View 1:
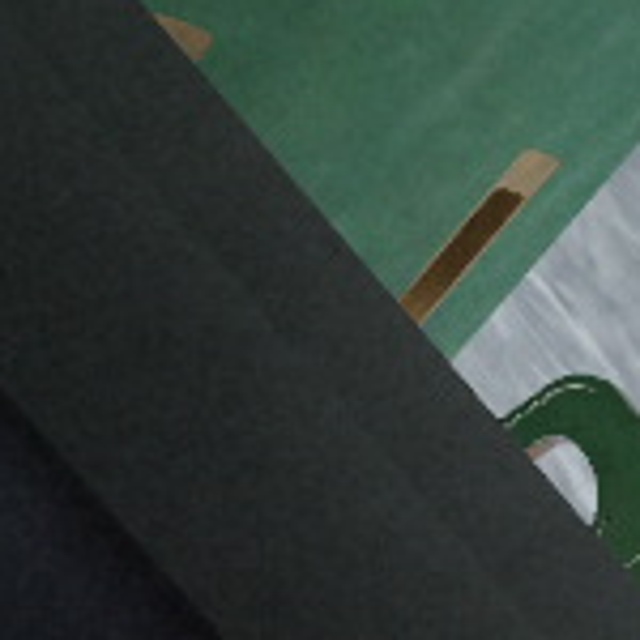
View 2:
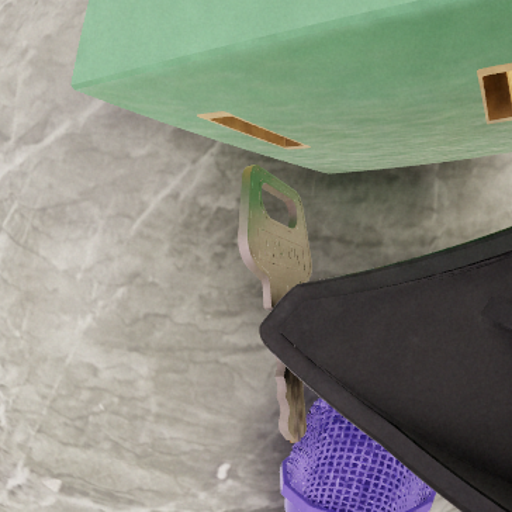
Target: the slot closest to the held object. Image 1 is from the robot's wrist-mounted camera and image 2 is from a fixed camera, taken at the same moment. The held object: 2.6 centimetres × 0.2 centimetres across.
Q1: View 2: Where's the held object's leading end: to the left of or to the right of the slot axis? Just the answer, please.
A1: right
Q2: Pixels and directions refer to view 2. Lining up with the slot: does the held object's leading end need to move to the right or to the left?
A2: left
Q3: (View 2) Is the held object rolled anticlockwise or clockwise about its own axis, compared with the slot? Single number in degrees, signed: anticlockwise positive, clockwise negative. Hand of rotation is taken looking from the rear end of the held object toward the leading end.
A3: -2
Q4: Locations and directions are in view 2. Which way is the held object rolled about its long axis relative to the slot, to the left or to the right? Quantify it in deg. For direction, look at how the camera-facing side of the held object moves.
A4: right, 2 degrees
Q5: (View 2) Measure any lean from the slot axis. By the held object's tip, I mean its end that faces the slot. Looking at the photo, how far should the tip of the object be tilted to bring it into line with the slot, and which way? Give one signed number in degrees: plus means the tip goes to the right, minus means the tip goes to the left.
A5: 4°
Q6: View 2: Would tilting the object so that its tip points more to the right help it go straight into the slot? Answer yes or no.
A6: yes
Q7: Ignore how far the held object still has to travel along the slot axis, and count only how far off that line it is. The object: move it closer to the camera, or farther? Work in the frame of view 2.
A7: Farther
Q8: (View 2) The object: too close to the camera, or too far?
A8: Too close
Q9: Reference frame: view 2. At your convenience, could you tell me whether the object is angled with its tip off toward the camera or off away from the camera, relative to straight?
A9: Away
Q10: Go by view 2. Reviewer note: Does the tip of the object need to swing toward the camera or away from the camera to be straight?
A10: The tip needs to swing 17° toward the camera.
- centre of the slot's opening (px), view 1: (366, 362)
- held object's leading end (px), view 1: (458, 455)
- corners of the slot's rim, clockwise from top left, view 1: (496, 187), (527, 196), (244, 528), (206, 529)
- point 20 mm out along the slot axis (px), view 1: (581, 584)
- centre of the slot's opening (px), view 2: (261, 134)
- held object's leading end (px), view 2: (274, 179)
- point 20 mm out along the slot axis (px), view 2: (260, 230)
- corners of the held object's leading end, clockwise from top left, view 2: (242, 162), (252, 159), (301, 193), (292, 195)
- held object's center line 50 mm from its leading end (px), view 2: (294, 434)
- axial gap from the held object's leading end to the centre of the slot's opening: 0.95 cm
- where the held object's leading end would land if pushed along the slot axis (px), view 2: (275, 133)
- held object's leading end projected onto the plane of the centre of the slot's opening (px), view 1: (357, 351)
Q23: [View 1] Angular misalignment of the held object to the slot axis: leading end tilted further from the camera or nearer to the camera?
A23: further
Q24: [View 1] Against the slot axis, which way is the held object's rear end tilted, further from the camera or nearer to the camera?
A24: nearer
